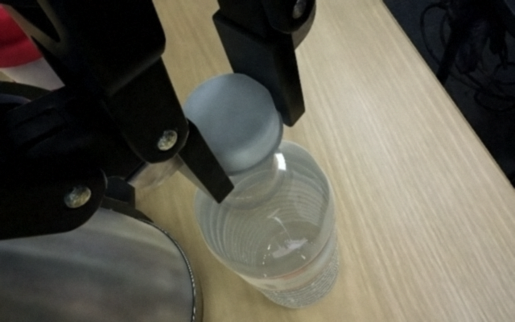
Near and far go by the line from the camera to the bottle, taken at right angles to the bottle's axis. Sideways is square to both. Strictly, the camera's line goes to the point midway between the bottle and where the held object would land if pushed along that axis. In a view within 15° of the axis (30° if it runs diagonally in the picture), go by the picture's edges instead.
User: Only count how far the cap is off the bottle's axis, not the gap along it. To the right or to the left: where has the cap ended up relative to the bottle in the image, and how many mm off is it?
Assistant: To the right, 2.9 mm
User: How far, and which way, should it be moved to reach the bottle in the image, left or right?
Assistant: 2.9 mm left
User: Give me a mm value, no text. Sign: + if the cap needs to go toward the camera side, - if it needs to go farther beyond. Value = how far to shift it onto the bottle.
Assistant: -3.6
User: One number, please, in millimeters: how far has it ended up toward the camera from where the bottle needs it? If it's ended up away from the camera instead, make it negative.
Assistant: +3.6 mm
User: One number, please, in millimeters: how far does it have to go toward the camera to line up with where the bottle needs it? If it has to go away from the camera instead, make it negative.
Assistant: -3.6 mm
